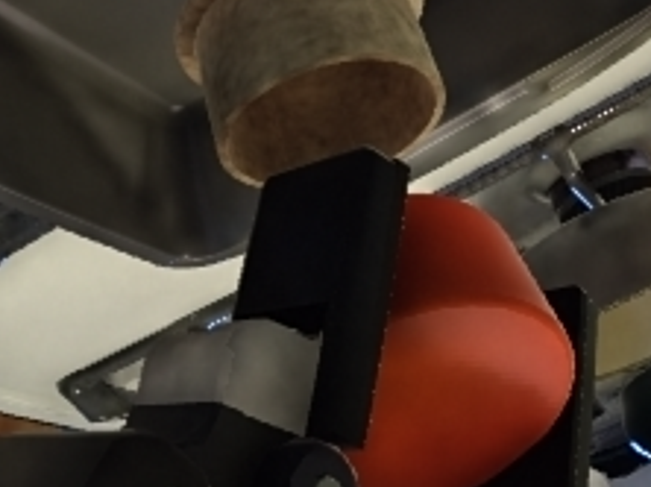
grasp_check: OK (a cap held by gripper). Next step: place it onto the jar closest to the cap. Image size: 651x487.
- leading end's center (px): [381, 308]
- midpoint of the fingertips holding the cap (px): [447, 235]
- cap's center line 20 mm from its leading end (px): [422, 406]
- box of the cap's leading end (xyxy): [238, 191, 516, 405]
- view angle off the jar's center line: 59°
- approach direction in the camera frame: [-0.29, -0.79, 0.55]
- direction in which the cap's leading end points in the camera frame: [-0.31, -0.48, 0.82]
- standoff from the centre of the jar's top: 31.1 mm
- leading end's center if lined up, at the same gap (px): [385, 301]
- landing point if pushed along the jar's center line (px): [330, 137]
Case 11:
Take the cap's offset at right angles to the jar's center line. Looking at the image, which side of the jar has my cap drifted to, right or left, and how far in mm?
Left, 0.9 mm
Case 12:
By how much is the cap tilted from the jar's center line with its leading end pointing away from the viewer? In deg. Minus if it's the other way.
24
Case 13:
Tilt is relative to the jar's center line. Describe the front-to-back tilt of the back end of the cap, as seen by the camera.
Leaning toward the camera
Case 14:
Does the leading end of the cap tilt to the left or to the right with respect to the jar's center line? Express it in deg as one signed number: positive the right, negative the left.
-4
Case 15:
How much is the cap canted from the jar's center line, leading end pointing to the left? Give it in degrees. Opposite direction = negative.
4
